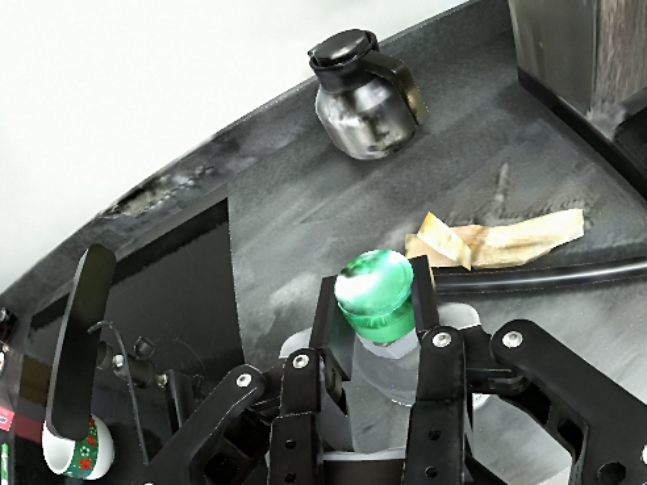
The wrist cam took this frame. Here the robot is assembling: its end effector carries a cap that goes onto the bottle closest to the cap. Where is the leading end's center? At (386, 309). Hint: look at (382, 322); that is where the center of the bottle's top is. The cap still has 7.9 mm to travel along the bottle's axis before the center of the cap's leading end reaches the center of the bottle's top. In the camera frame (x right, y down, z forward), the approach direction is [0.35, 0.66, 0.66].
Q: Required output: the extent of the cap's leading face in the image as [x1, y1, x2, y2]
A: [350, 279, 424, 342]

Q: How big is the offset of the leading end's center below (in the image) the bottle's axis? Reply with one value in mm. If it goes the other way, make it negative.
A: -2.7

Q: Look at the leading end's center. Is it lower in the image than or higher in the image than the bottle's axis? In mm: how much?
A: Higher, 2.7 mm

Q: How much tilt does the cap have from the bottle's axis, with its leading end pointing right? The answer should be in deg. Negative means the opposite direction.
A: -2.2

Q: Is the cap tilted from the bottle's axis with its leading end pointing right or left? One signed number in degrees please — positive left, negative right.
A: 2.2

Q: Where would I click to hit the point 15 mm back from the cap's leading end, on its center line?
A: (375, 288)

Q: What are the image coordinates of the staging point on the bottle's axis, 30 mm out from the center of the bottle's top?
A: (355, 296)

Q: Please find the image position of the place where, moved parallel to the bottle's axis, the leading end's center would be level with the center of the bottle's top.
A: (392, 315)

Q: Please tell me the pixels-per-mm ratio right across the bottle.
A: 2.3

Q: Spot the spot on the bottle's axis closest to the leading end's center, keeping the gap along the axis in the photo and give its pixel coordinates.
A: (376, 316)

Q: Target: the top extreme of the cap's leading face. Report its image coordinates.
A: (387, 279)

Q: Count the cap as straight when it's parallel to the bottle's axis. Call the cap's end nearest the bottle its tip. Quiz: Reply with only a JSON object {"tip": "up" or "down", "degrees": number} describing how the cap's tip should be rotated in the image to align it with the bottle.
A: {"tip": "up", "degrees": 11.8}

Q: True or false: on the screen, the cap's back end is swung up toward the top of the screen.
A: True

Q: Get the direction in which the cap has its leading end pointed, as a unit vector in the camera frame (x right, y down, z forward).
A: [0.31, 0.80, 0.51]
